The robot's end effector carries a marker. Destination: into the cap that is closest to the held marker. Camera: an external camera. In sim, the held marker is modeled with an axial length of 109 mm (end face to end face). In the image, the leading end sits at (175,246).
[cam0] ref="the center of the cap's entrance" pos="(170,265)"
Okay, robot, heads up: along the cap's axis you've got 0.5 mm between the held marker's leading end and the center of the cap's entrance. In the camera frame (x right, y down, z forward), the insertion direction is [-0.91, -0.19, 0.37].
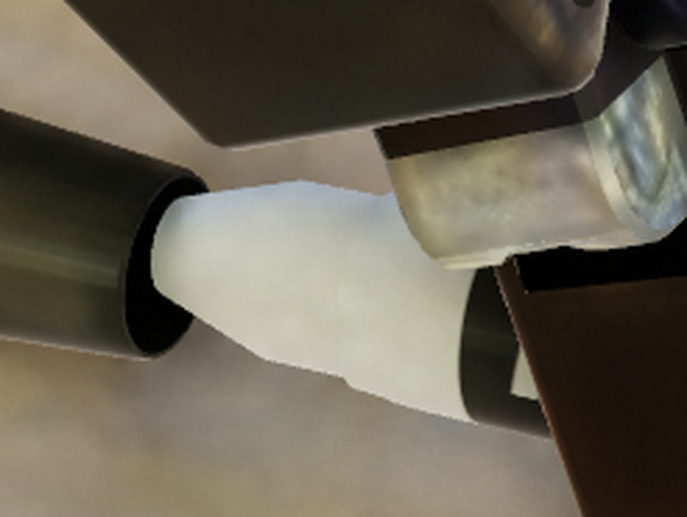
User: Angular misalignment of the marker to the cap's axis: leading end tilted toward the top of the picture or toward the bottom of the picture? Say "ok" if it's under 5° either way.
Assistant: ok
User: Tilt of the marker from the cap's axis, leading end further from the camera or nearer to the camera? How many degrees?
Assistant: 0.0°
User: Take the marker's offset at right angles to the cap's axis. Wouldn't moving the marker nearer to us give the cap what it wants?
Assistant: No
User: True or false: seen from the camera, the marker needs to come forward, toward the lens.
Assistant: False
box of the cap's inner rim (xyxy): [124, 177, 213, 354]
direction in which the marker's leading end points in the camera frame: [-0.91, -0.18, 0.37]
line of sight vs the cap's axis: 63.6°
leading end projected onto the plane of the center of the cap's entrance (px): (169,244)
